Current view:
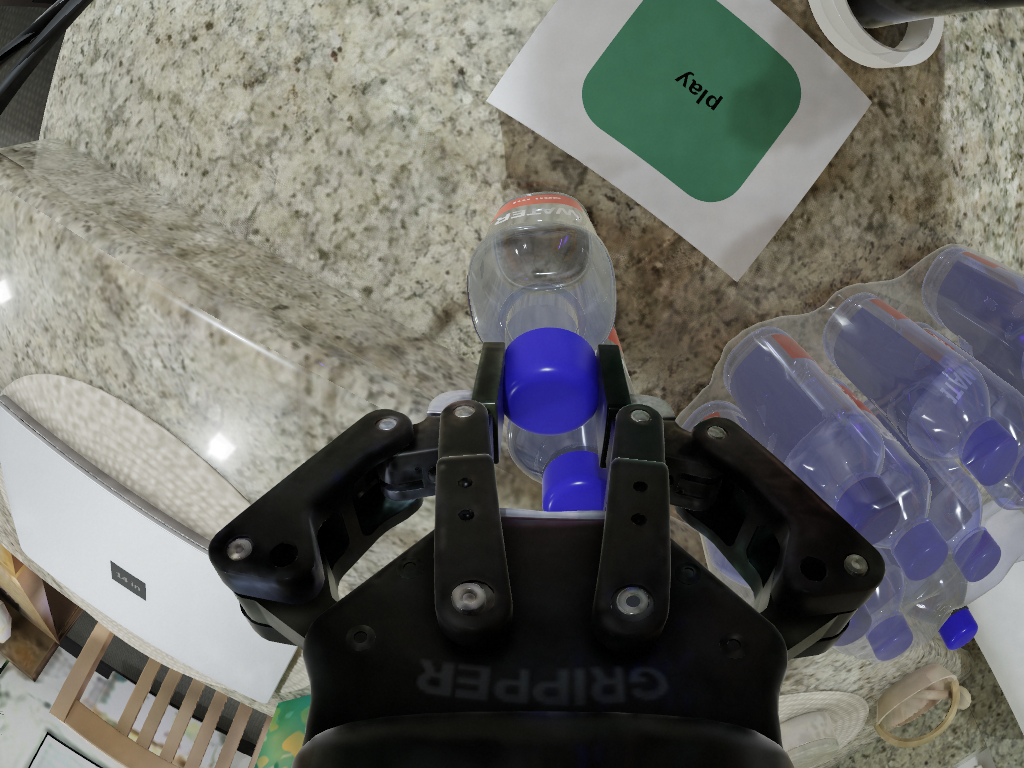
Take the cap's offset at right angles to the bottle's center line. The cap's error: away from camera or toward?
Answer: Away from the camera.
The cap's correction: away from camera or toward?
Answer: Toward the camera.
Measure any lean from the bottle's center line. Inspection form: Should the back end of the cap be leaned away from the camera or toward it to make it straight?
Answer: The back end should be leaned 15.5° toward the camera.
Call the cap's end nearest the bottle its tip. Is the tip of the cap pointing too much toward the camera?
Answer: Yes
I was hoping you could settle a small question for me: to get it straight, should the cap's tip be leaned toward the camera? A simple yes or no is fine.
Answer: No
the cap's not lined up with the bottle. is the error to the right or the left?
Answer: to the right
